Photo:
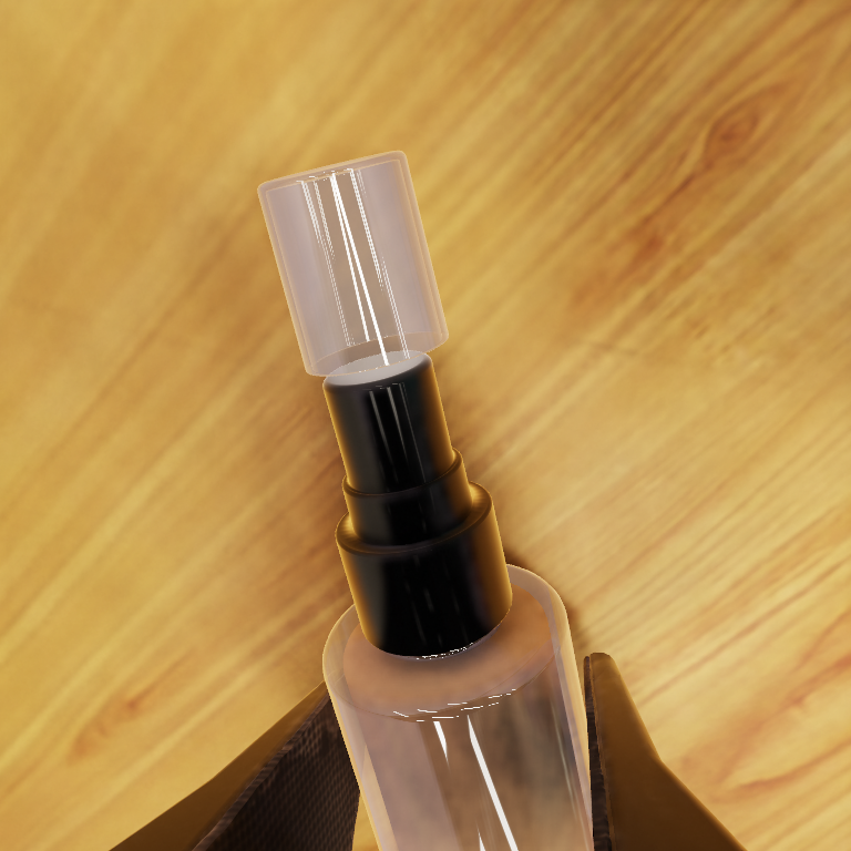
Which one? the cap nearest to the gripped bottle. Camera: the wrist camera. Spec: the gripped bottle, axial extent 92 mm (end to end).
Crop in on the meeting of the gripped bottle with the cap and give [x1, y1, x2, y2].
[200, 270, 660, 730]
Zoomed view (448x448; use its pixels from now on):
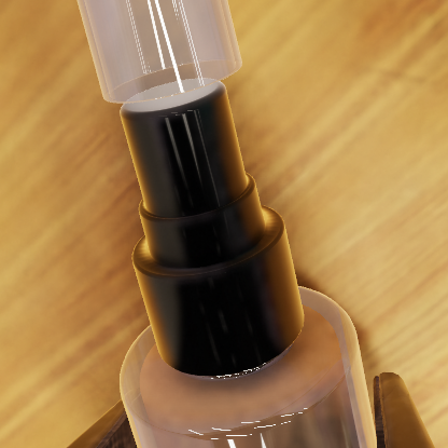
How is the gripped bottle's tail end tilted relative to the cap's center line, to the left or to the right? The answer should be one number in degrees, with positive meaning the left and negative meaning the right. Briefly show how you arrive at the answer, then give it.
Leading end at (171, 94)
50 mm back along its center line: (247, 396)
If it were straight, that would be at (250, 403)
The difference has a component of 1.0 px to the left
At about 6.46 px/mm, that's 1.0 / 6.46 = 0.2 mm
Its tail end leans asin(0.2 / 50) = 0° that way
Answer: 0
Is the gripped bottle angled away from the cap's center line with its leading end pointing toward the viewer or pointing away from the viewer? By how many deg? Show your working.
Leading end at (171, 94)
50 mm back along its center line: (247, 396)
If it were straight, that would be at (250, 403)
The difference has a component of 6.7 px away from the viewer
At about 3.91 px/mm, that's 6.7 / 3.91 = 1.7 mm
Its tail end leans asin(1.7 / 50) = 2° that way, so its leading end points toward the viewer
Answer: toward, 2 deg
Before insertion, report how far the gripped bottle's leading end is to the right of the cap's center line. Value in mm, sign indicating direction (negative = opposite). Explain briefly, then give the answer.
Leading end at (171, 94), cap at (172, 79)
Gap along the axis ≈ 1.4 mm
Pushed straight in, it lands at (168, 83)
Its miss has a component of 5.1 px to the left
Scale that way ≈ 7.4 px/mm
Offset = 5.1 / 7.4 = 0.7 mm
Answer: -0.7
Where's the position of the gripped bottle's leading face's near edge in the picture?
(174, 108)
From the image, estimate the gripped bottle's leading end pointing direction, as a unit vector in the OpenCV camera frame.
[-0.22, -0.92, -0.33]
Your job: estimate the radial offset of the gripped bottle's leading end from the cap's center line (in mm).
2.0 mm
